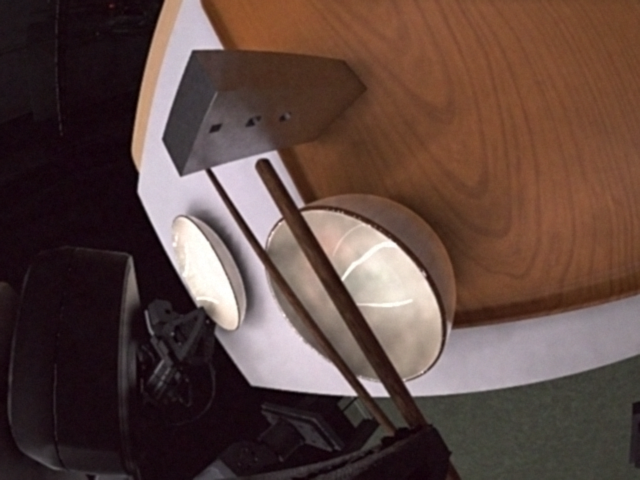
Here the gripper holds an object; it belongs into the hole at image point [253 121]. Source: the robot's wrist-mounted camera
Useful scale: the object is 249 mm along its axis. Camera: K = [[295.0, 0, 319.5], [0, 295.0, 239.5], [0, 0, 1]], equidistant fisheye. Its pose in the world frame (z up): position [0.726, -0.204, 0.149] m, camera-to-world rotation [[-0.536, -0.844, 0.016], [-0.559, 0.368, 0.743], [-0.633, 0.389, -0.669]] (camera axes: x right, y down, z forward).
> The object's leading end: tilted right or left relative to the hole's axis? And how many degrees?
right, 1.0 deg

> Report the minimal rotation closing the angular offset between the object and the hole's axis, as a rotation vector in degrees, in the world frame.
[0, -11, -11]

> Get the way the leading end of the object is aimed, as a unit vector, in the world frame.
[0.96, 0.19, -0.20]

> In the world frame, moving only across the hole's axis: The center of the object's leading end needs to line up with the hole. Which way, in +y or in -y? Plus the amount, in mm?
0 mm

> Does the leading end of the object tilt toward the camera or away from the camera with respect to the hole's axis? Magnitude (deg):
away, 16.0 deg

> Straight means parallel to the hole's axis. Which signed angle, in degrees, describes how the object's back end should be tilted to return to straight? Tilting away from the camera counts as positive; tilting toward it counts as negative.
+16.0°

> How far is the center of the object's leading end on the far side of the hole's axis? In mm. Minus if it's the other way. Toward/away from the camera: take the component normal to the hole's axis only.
-6

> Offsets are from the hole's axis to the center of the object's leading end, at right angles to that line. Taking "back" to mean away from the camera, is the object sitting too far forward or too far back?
too far forward

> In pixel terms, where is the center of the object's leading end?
(261, 162)

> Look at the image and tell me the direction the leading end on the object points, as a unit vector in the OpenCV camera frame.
[-0.50, -0.82, 0.29]

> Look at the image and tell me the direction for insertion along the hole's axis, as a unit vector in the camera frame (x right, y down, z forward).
[-0.54, -0.84, 0.02]

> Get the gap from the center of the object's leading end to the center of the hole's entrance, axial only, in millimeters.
22 mm

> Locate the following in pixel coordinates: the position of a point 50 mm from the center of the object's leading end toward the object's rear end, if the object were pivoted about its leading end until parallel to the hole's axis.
(324, 262)

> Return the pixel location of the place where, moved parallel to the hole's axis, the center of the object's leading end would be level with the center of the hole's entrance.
(237, 124)
